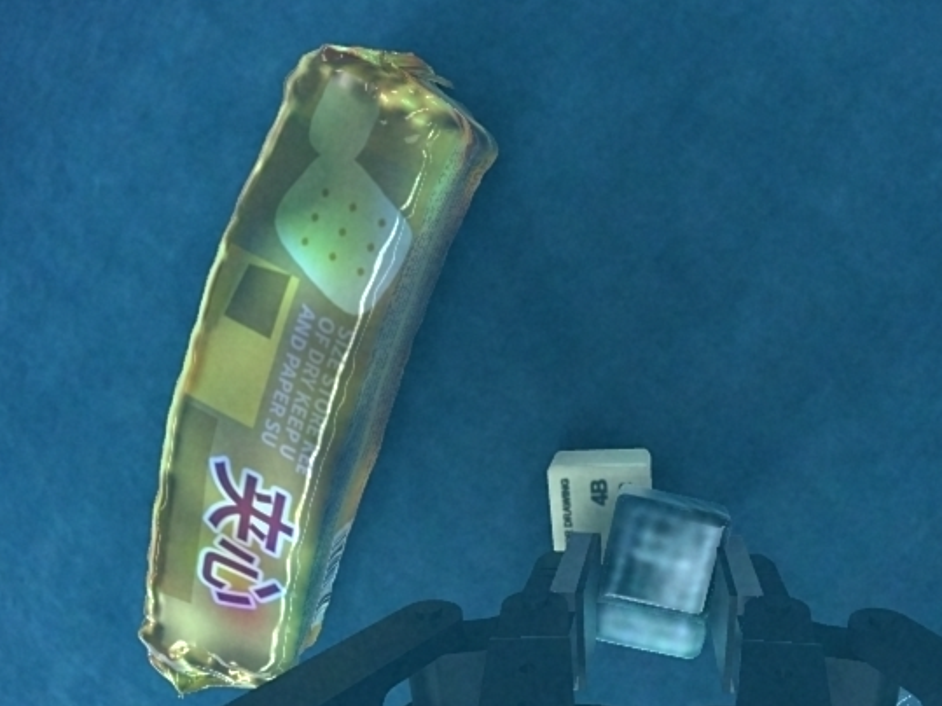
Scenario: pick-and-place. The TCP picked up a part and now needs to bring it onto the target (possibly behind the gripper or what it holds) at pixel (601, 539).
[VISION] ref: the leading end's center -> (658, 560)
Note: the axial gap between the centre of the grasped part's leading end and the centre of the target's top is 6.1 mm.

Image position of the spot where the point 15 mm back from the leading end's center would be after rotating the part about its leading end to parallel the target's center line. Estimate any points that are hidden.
(659, 588)

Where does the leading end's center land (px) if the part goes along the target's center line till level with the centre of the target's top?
(658, 550)

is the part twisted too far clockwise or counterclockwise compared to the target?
clockwise

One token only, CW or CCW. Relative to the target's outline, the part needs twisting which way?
CCW

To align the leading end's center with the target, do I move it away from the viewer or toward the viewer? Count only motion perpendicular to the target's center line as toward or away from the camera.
Toward

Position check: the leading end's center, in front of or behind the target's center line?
Behind

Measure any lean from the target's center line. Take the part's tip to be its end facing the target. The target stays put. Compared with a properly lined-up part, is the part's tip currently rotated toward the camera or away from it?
The tip is rotated 9° away from the camera.

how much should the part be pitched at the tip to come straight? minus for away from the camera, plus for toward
+9°

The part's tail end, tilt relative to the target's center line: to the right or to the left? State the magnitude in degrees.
Left, 1°
